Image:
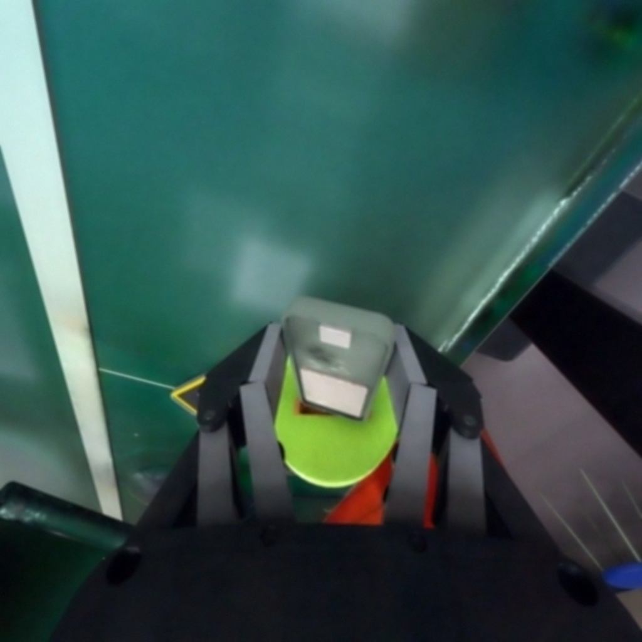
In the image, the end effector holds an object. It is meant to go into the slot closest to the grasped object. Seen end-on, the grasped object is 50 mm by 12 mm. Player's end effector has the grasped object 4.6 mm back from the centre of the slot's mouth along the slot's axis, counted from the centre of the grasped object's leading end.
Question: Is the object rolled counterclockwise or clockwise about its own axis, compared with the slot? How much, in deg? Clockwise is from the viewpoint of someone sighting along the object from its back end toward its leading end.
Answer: Clockwise, 16°
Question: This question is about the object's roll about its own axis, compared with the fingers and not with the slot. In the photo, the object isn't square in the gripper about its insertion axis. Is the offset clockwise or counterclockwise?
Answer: Clockwise
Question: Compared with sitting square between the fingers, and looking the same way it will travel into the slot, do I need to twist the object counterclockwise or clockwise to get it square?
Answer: counterclockwise
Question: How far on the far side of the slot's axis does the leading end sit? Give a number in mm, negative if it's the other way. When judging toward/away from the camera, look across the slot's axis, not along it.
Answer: -2
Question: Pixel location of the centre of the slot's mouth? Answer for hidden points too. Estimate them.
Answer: (332, 406)
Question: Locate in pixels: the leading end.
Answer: (334, 406)
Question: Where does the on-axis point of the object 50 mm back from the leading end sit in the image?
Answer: (335, 378)
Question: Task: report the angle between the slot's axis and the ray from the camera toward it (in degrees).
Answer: 19°
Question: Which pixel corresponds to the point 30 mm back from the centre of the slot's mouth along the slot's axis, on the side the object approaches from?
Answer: (333, 391)
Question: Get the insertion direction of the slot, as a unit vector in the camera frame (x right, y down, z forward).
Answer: [0.02, 0.59, 0.80]
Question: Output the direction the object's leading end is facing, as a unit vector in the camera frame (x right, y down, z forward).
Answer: [0.02, 0.60, 0.80]
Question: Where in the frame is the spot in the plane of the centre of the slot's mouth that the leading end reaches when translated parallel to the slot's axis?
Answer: (333, 408)
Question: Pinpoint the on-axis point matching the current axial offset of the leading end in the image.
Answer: (332, 404)
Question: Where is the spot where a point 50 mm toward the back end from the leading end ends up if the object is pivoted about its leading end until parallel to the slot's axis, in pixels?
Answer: (335, 378)
